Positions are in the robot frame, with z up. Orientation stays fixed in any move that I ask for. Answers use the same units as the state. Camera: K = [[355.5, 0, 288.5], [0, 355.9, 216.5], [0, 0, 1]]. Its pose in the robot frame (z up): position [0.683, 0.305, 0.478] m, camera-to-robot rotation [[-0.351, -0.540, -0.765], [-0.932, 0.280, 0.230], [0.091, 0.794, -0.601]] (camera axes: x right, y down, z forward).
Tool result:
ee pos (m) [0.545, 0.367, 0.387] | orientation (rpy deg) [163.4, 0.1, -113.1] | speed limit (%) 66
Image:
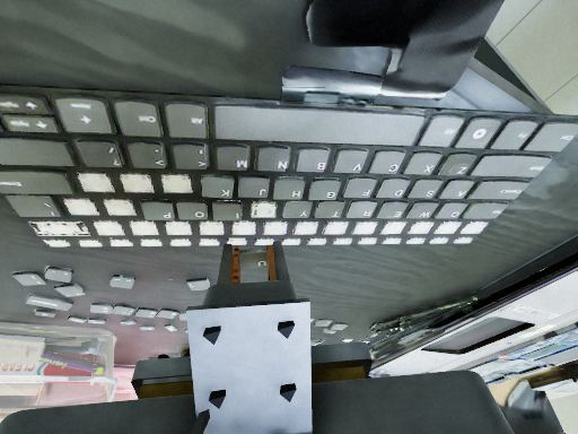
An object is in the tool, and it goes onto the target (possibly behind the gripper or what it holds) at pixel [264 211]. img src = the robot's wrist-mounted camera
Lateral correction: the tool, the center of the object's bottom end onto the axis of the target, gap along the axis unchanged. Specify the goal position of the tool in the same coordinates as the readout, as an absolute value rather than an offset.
[0.538, 0.363, 0.387]
